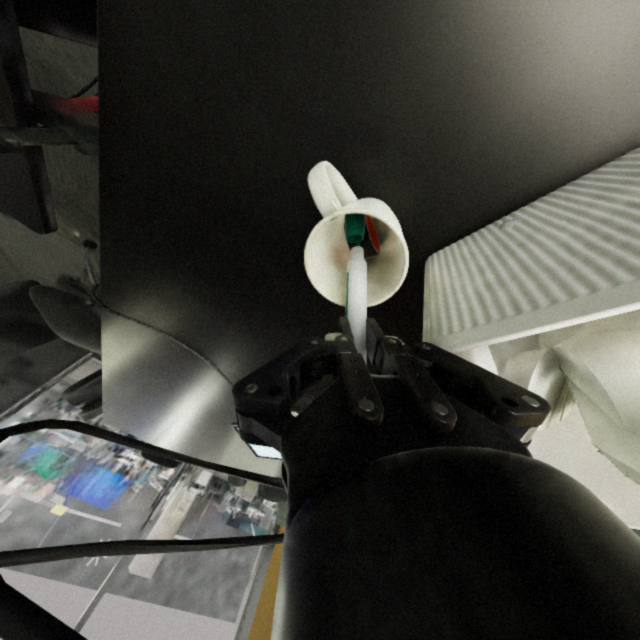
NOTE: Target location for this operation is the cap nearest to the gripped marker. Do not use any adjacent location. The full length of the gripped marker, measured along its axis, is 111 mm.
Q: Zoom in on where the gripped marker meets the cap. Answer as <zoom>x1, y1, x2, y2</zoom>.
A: <zoom>300, 220, 400, 320</zoom>
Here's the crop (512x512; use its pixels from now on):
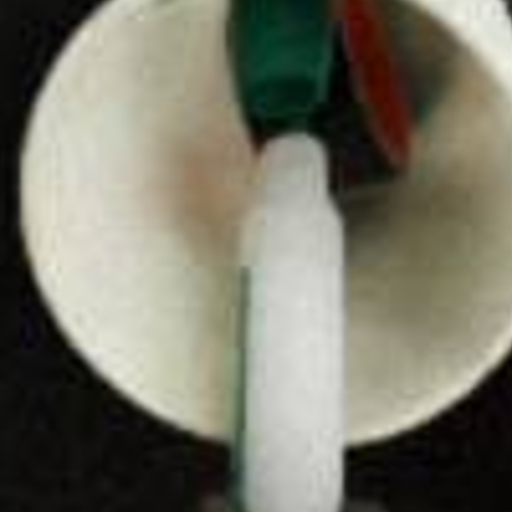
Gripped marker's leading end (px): [293, 115]
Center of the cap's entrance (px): [280, 95]
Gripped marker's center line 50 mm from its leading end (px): [288, 378]
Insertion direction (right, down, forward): [0.05, -0.99, 0.12]
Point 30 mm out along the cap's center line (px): [274, 256]
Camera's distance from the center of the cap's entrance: 20.4 cm
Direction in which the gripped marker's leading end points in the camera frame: [0.06, -0.97, 0.22]
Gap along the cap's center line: 3 mm
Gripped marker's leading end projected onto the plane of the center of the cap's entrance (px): [294, 99]
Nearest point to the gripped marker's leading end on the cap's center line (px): [279, 111]

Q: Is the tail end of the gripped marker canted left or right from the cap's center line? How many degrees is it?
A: Right, 1°

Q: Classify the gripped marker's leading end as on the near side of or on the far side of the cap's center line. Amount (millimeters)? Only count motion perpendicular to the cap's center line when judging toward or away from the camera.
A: Far side, 2 mm

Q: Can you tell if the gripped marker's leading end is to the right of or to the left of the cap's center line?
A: Right

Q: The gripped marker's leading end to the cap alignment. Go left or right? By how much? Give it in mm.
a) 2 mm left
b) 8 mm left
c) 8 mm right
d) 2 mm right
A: a

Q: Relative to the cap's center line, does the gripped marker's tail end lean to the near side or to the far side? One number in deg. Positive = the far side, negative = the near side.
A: -6
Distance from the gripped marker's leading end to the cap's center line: 3 mm
